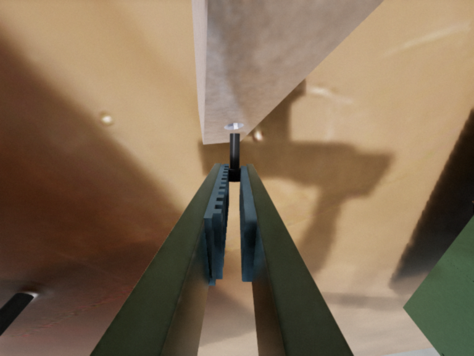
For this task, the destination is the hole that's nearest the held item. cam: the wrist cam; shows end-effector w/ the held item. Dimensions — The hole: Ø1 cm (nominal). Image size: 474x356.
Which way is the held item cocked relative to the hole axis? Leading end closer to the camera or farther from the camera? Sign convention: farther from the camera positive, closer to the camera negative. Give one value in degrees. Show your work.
If it were straight, the held item would be seen about 75° from end-on
It's seen about 83° from end-on
Its back end leans 83 - 75 = 8° farther from the camera, so its leading end points closer to the camera
Final answer: -8
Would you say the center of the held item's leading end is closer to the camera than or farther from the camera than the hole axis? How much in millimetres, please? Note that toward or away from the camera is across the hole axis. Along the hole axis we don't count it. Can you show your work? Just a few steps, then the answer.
Leading end at (234, 133), hole at (233, 126)
Gap along the axis ≈ 4.4 mm
Pushed straight in, it lands at (233, 124)
Its miss has a component of 1.7 px closer to the camera
Scale that way ≈ 0.65 px/mm
Offset = 1.7 / 0.65 = 2.6 mm
Final answer: Closer, 2.6 mm
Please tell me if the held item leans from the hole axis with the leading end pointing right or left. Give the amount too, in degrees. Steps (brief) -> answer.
Leading end at (234, 133)
20 mm back along its center line: (234, 174)
If it were straight, that would be at (240, 174)
The difference has a component of 5.6 px left
At about 2.01 px/mm, that's 5.6 / 2.01 = 2.8 mm
Its back end leans asin(2.8 / 20) = 8° that way, so its leading end points right
Final answer: Right, 8°
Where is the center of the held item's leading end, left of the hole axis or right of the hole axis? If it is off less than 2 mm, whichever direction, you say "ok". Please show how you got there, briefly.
Leading end at (234, 133), hole at (233, 126)
Gap along the axis ≈ 4.4 mm
Pushed straight in, it lands at (233, 124)
Its miss has a component of 0.1 px left
Scale that way ≈ 2.03 px/mm
Offset = 0.1 / 2.03 = 0.0 mm
Final answer: ok
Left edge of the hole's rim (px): (224, 127)
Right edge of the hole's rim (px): (243, 125)
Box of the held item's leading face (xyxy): [229, 133, 239, 134]
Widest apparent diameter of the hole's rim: 19 px
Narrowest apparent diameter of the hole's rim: 6 px
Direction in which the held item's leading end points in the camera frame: [0.00, -0.99, -0.16]
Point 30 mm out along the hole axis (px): (241, 185)
